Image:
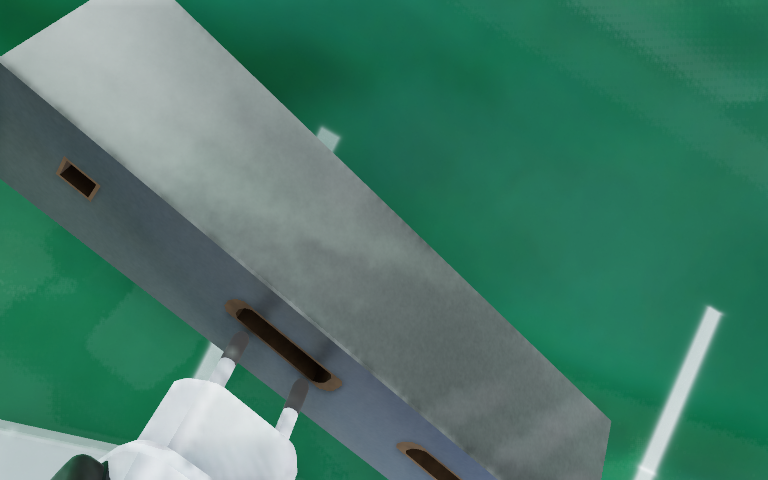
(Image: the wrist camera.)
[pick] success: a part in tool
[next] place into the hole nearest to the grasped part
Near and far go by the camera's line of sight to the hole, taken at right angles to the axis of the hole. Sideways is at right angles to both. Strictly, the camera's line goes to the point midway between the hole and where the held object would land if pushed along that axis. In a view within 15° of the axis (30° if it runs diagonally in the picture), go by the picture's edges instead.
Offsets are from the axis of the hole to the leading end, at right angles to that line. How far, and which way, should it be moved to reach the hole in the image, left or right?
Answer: 0.7 mm right
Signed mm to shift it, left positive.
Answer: -0.7 mm
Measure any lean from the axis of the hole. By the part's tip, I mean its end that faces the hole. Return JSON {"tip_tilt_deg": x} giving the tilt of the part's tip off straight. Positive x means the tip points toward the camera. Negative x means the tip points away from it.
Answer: {"tip_tilt_deg": -16}
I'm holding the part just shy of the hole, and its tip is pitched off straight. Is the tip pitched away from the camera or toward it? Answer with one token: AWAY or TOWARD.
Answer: AWAY
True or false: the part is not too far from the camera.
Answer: False
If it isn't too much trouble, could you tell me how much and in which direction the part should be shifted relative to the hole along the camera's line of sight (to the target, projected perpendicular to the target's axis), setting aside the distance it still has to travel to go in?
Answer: 6.8 mm toward the camera
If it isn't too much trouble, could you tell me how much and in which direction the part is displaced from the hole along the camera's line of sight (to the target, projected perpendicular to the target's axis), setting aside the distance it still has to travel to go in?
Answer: 6.8 mm away from the camera
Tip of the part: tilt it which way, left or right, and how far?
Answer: 5° to the right
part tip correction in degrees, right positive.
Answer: 5
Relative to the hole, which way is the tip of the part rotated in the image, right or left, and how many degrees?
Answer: Left, 5 degrees
